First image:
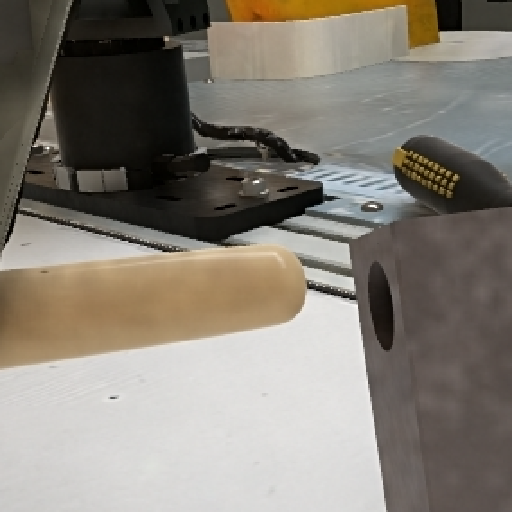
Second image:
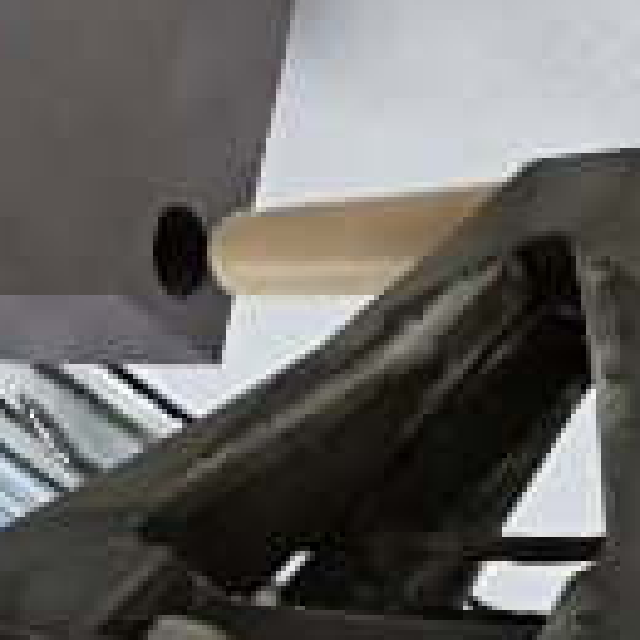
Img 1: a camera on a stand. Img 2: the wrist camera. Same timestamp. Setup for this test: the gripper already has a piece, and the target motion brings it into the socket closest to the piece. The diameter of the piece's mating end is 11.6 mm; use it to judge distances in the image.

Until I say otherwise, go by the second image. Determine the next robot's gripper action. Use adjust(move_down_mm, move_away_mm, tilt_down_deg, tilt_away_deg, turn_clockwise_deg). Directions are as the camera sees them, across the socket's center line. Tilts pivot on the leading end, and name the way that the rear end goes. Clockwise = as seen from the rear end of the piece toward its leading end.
adjust(-0.7, 8.8, 0, 0, 0)
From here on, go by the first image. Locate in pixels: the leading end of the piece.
[304, 280]
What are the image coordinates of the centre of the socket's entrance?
[380, 306]
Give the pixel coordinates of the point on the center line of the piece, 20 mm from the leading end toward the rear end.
[145, 301]
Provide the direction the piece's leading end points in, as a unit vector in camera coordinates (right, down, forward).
[0.96, -0.15, 0.24]
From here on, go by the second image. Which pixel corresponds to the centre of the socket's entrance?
[181, 252]
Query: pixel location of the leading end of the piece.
[219, 255]
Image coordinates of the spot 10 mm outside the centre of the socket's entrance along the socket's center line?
[247, 248]
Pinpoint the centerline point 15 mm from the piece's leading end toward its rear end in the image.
[330, 248]
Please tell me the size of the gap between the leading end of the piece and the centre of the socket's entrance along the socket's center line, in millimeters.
11.6
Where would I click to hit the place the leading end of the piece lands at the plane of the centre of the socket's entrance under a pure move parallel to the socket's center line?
[140, 259]
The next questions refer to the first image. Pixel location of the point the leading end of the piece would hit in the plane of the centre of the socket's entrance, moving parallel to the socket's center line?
[390, 269]
